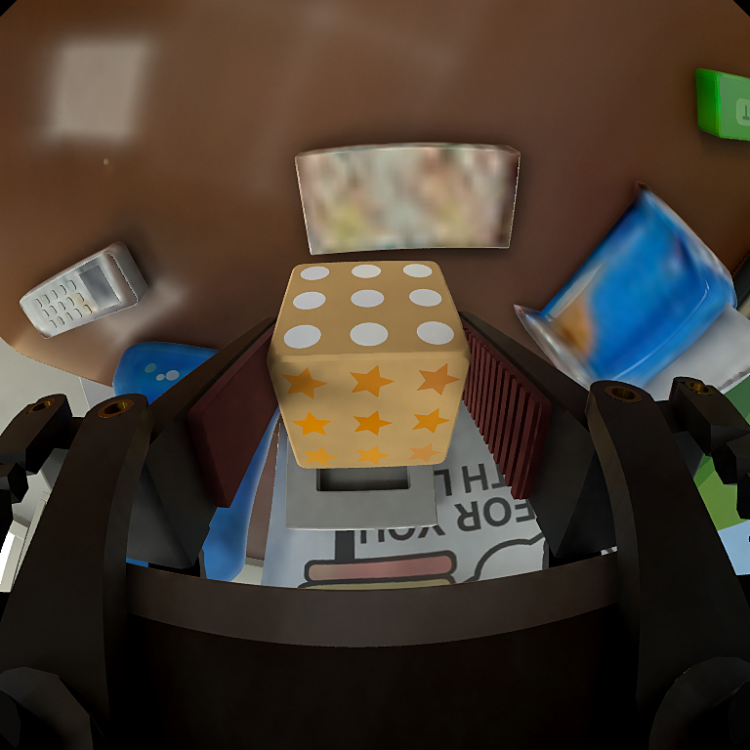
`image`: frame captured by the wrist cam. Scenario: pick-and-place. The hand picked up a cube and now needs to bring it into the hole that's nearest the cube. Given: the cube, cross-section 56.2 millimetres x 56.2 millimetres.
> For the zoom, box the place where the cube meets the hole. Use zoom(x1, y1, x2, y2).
zoom(220, 250, 520, 550)
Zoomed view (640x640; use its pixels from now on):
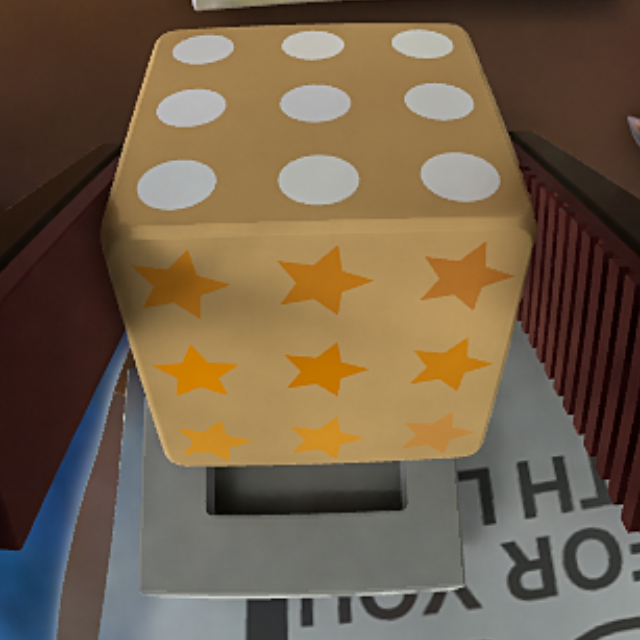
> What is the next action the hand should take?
Tilt the cube's tail end 19° toward the bottom of the picture, pivoting on its leading end. Move the cube 6 mm to the left and 5 mm toward the top of the picture. Then slide it straight in.
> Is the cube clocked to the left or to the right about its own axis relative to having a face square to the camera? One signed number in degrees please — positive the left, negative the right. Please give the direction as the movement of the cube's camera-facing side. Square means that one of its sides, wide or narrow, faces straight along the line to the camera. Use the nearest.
-1
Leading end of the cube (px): (320, 345)
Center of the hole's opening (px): (304, 417)
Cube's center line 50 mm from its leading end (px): (316, 136)
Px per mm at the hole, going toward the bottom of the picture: 3.3
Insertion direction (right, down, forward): [0.00, 0.45, 0.89]
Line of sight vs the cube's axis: 40°
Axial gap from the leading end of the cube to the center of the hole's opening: 72 mm
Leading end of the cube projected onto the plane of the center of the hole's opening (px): (324, 433)
